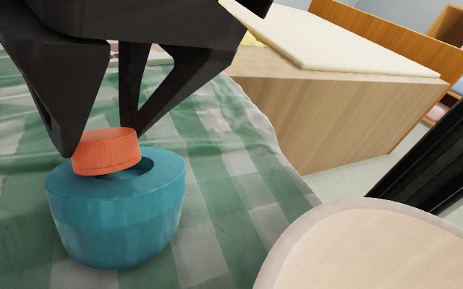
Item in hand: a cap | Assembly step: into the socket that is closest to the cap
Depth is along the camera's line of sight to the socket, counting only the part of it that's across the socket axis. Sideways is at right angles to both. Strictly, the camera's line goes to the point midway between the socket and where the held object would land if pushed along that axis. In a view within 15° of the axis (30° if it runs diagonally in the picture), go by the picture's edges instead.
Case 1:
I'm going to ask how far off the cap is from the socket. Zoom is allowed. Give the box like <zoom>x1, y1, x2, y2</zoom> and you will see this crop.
<zoom>0, 40, 200, 240</zoom>
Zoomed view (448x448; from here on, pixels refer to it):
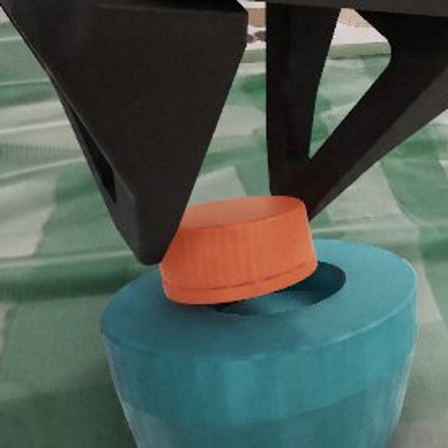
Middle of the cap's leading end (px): (245, 275)
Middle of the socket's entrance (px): (275, 283)
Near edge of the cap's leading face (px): (245, 298)
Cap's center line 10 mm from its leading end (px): (236, 236)
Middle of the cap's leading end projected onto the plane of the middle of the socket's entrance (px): (247, 288)
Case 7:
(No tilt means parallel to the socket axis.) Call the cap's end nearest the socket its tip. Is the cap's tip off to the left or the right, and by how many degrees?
The right, 4.1°
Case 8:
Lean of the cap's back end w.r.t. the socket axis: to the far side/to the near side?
Far side
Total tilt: 5.6°
